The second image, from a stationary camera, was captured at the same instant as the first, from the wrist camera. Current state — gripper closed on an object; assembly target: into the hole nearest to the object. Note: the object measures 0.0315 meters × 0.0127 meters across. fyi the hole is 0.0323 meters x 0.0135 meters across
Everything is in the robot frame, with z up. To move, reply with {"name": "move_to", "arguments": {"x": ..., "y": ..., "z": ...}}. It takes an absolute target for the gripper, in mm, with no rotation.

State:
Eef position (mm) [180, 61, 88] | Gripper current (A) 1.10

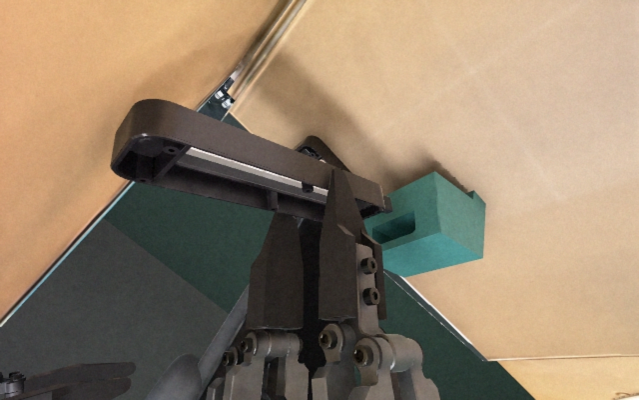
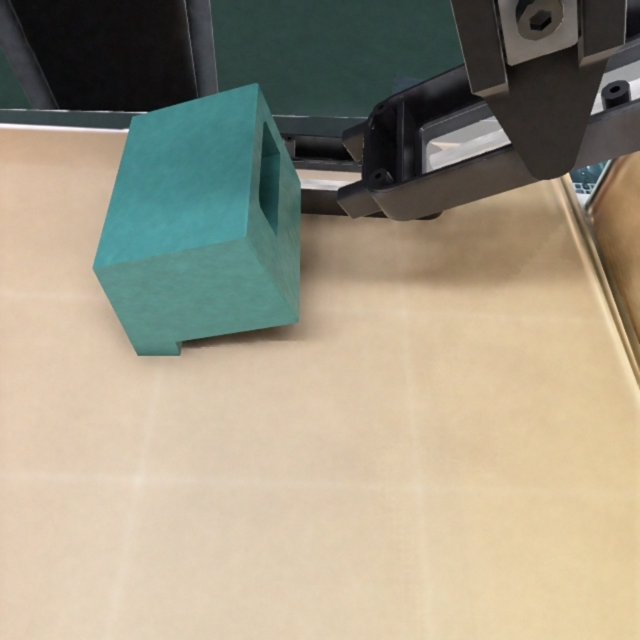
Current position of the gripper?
[180, 61, 88]

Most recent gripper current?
1.10 A

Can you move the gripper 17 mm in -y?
{"name": "move_to", "arguments": {"x": 180, "y": 44, "z": 88}}
